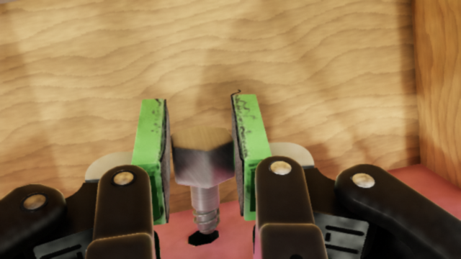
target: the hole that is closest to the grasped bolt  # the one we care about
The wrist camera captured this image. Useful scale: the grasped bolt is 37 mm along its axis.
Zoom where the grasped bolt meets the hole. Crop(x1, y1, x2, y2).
crop(160, 129, 290, 259)
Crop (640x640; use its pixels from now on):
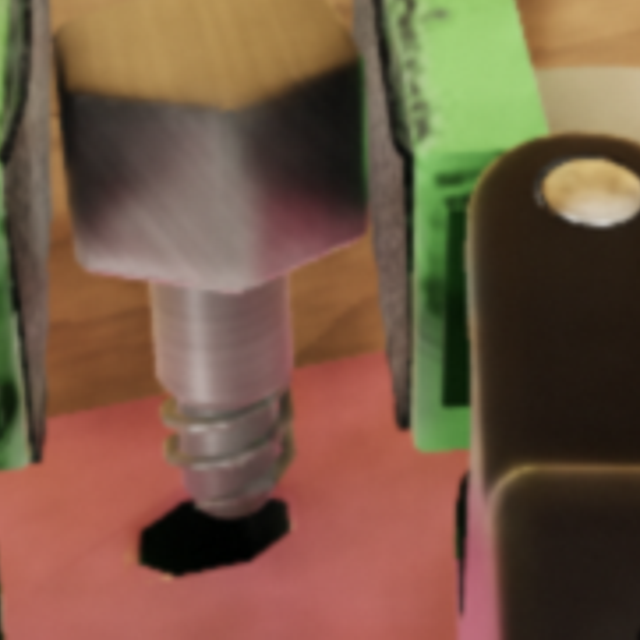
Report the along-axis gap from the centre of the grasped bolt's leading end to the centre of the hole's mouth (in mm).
1.9 mm
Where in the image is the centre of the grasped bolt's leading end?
(232, 499)
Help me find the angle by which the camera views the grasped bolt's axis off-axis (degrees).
54.9°
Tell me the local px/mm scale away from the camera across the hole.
6.7
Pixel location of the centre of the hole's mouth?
(212, 523)
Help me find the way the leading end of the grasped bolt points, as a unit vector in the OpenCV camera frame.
[0.03, 0.93, 0.36]
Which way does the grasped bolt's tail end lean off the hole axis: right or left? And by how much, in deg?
Right, 7.3°
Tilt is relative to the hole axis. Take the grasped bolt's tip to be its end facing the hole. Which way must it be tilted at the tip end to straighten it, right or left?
right
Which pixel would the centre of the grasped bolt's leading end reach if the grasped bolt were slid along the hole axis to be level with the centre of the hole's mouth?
(237, 521)
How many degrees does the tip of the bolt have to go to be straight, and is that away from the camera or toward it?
7.2°, toward the camera
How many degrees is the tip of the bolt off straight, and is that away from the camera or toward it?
7.2°, away from the camera
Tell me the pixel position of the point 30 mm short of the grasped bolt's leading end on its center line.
(210, 130)
